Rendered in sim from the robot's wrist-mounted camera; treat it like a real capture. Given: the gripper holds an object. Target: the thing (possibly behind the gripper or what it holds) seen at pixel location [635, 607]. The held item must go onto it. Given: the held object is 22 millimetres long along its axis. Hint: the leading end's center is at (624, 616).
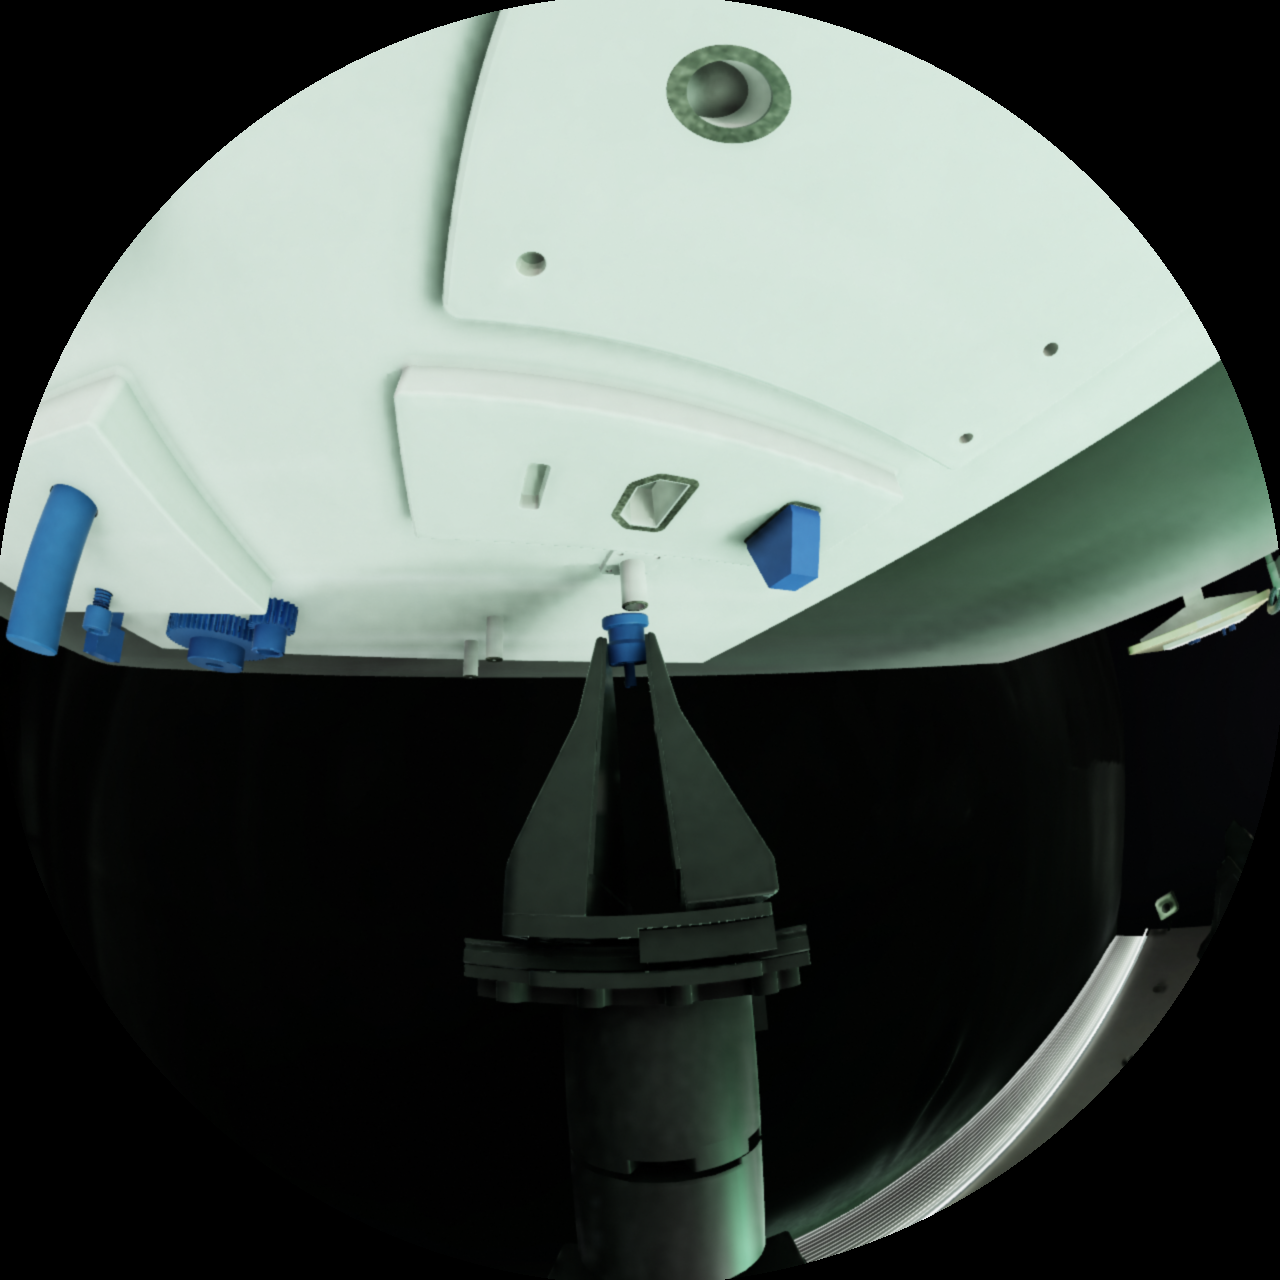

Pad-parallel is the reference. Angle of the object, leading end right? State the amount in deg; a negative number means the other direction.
-1

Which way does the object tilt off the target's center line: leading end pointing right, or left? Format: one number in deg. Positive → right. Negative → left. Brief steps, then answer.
Leading end at (624, 616)
20 mm back along its center line: (630, 680)
If it were straight, that would be at (629, 679)
The difference has a component of 1.2 px right
At about 3.29 px/mm, that's 1.2 / 3.29 = 0.4 mm
Its tail end leans asin(0.4 / 20) = 1° that way, so its leading end points left
So: -1

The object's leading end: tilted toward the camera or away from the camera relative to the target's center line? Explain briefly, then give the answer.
Leading end at (624, 616)
20 mm back along its center line: (630, 680)
If it were straight, that would be at (629, 679)
The difference has a component of 1.7 px away from the camera
At about 0.61 px/mm, that's 1.7 / 0.61 = 2.8 mm
Its tail end leans asin(2.8 / 20) = 8° that way, so its leading end points toward the camera
So: toward

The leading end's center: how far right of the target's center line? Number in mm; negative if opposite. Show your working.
Leading end at (624, 616), target at (635, 607)
Gap along the axis ≈ 3.0 mm
Pushed straight on, it lands at (624, 607)
Its miss has a component of 11.2 px left
Scale that way ≈ 3.17 px/mm
Offset = 11.2 / 3.17 = 3.5 mm
So: -3.5
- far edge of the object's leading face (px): (625, 621)
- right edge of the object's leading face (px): (648, 614)
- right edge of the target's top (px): (648, 606)
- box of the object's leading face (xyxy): [601, 611, 647, 621]
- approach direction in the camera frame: [-0.08, -0.96, 0.27]
